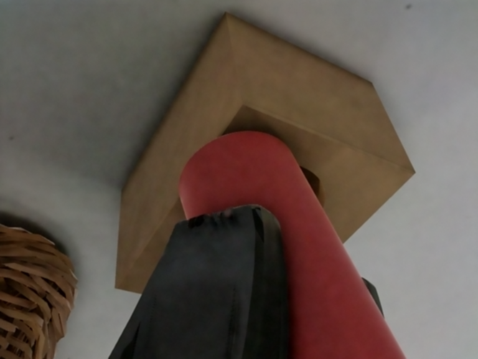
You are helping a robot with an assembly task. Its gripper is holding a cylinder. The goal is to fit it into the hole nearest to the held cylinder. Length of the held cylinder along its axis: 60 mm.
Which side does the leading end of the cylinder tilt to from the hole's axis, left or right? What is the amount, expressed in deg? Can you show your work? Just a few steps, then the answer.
Leading end at [237, 179]
30 mm back along its center line: [276, 277]
If it were straight, that would be at [253, 283]
The difference has a component of 24.1 px right
At about 5.03 px/mm, that's 24.1 / 5.03 = 4.8 mm
Its tail end leans asin(4.8 / 30) = 9° that way, so its leading end points left
Final answer: 9 degrees left
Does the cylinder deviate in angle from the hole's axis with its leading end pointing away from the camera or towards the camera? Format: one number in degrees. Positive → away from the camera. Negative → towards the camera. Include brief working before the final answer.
If it were straight, the cylinder would be seen about 44° from end-on
It's seen about 44° from end-on
Its tail end leans 44 - 44 = 0°
Final answer: 0
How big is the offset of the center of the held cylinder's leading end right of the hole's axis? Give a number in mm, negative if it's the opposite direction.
-6.6
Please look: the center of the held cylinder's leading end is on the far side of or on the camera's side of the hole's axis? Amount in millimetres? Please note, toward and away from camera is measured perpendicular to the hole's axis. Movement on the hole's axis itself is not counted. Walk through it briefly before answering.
Leading end at [237, 179], hole at [268, 204]
Gap along the axis ≈ 4.0 mm
Pushed straight in, it lands at [235, 168]
Its miss has a component of 41.2 px towards the camera
Scale that way ≈ 2.79 px/mm
Offset = 41.2 / 2.79 = 14.8 mm
Final answer: 14.8 mm to the camera's side
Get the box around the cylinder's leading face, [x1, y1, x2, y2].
[178, 129, 294, 222]
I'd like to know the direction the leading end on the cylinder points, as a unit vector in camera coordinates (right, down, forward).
[-0.26, -0.65, 0.72]
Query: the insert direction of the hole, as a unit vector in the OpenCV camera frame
[-0.10, -0.69, 0.71]
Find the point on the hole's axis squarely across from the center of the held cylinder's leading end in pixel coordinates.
[271, 215]
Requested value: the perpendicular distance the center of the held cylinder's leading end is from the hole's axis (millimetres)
16.2
